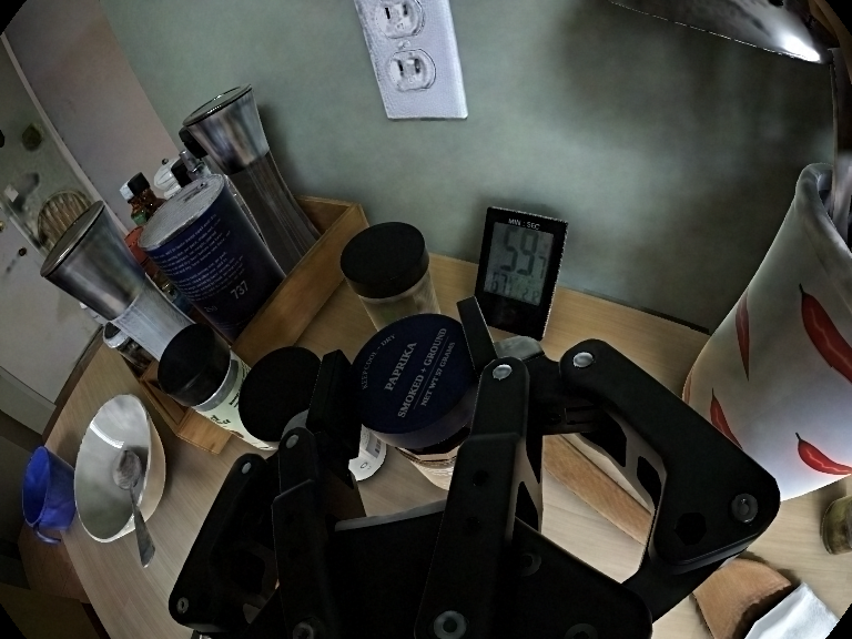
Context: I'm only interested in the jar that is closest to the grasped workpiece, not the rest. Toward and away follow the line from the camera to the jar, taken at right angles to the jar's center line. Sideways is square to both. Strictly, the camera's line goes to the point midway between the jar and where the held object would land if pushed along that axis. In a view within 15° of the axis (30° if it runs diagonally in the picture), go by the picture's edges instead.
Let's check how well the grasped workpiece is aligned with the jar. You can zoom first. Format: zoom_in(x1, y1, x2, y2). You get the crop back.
zoom_in(340, 270, 590, 520)
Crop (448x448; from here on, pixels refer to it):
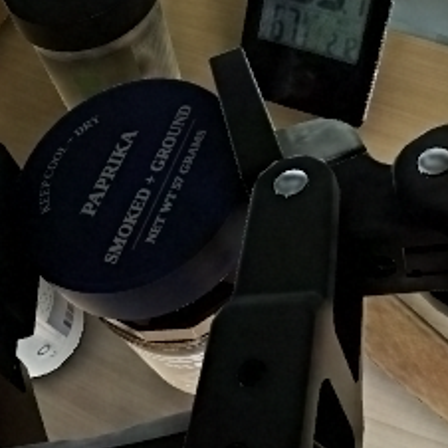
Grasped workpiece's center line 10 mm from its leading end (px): [126, 183]
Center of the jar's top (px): [163, 238]
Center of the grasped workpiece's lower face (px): [145, 208]
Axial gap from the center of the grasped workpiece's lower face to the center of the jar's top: 13.5 mm

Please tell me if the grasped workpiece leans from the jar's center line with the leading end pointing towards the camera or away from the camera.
Towards

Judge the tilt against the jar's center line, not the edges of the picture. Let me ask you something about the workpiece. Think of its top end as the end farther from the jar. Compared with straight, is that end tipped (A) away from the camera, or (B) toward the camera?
A

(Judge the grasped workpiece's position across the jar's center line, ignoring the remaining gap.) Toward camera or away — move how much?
1.9 mm toward the camera.

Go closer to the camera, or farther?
Closer.
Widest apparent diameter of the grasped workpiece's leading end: 239 px
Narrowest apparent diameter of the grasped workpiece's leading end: 187 px
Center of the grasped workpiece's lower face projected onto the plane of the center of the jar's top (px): [157, 232]
